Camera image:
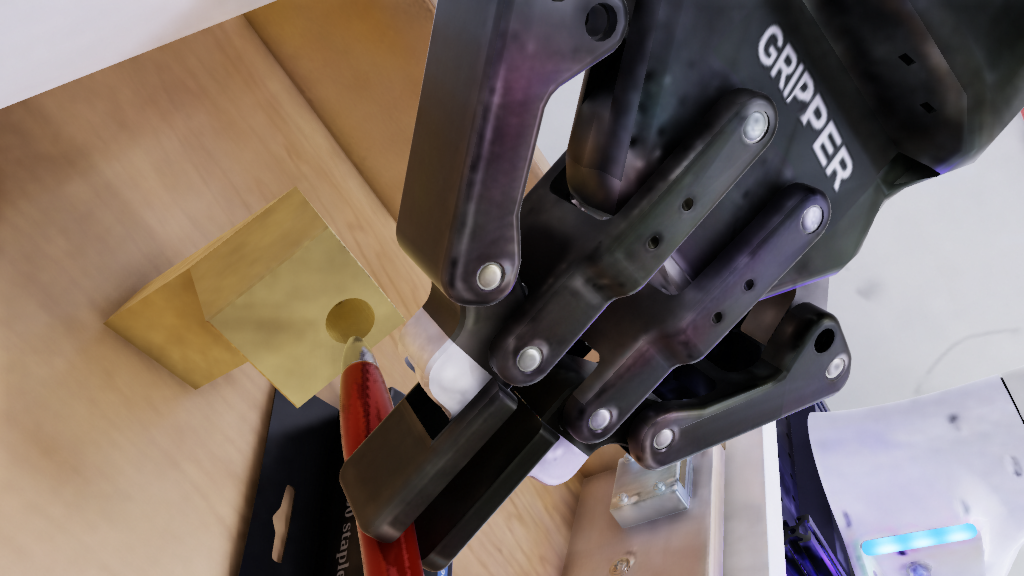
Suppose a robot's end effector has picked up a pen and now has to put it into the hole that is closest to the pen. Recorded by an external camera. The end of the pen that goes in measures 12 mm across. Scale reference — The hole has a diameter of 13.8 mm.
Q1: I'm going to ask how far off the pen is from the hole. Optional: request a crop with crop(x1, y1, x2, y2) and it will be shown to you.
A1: crop(260, 230, 450, 420)
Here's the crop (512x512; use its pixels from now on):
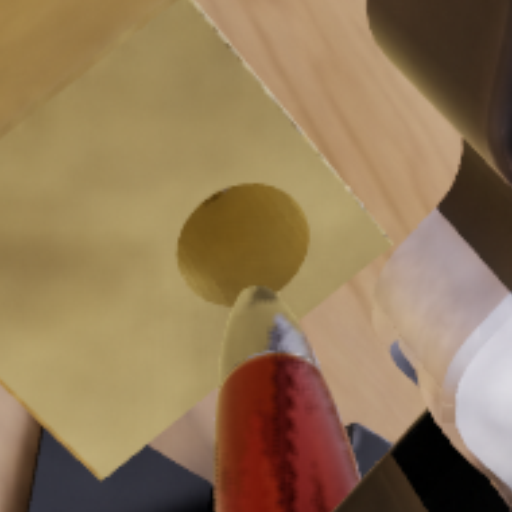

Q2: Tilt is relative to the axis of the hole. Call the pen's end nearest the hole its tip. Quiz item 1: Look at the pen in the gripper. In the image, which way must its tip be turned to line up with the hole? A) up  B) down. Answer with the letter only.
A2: B

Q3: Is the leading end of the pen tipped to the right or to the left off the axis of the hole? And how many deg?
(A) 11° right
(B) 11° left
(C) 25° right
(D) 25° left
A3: A

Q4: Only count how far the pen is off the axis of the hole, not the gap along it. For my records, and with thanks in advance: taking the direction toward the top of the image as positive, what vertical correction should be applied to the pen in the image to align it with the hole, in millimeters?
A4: +1.5 mm

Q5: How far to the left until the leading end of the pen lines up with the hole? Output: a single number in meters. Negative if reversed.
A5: -0.0014

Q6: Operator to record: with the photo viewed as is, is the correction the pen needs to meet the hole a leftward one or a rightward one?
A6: Rightward

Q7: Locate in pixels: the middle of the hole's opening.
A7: (243, 245)

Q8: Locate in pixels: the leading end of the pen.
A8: (256, 299)

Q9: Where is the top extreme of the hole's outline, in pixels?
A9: (238, 184)

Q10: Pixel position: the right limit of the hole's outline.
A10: (309, 232)

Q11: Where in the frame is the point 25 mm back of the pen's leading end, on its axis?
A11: (284, 464)

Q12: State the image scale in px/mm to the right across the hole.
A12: 9.9

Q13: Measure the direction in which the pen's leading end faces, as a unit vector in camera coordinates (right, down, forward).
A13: [-0.26, -0.53, 0.81]

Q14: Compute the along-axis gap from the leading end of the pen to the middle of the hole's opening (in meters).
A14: 0.0089 m

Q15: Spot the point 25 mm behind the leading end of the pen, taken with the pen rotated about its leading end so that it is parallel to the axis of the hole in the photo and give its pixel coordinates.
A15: (335, 420)

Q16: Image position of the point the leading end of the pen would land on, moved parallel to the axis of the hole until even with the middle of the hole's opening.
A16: (231, 261)

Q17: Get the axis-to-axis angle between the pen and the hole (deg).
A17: 14°
